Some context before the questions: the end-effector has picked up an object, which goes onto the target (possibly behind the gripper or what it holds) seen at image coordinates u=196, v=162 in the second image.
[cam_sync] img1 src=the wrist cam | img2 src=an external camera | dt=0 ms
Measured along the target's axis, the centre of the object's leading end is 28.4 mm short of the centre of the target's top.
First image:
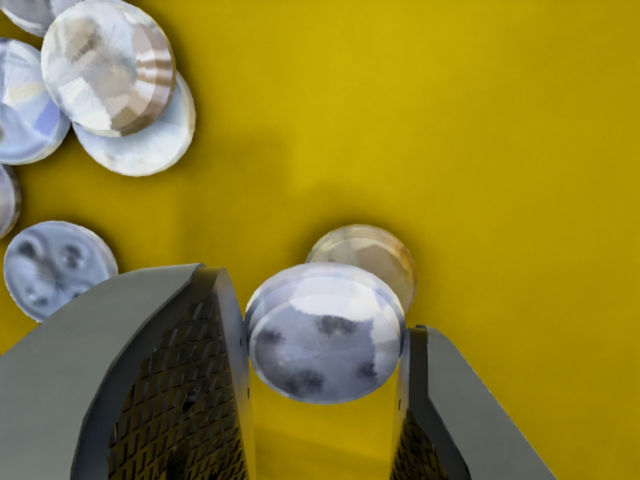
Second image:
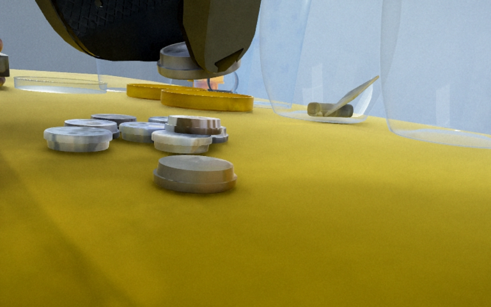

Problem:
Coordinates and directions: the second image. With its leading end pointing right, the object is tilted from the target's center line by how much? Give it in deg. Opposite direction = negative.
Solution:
9

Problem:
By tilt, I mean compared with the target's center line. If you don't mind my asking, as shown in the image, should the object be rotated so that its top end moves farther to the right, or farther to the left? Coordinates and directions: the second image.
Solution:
Its top end should move 9° farther to the right.

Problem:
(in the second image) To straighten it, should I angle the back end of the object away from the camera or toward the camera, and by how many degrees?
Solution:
Away from the camera, 15 degrees

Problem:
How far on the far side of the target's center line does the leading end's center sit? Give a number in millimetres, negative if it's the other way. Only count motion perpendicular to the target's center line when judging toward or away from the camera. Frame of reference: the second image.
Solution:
7
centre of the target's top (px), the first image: [359, 288]
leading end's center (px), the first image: [324, 325]
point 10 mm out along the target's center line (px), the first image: [358, 307]
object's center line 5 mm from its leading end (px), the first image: [324, 346]
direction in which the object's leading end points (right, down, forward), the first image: [0.01, -0.54, 0.84]
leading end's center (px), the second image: [199, 68]
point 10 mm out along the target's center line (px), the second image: [198, 129]
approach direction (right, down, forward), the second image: [-0.08, 0.98, 0.17]
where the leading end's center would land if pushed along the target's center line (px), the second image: [194, 157]
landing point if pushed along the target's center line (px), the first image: [333, 268]
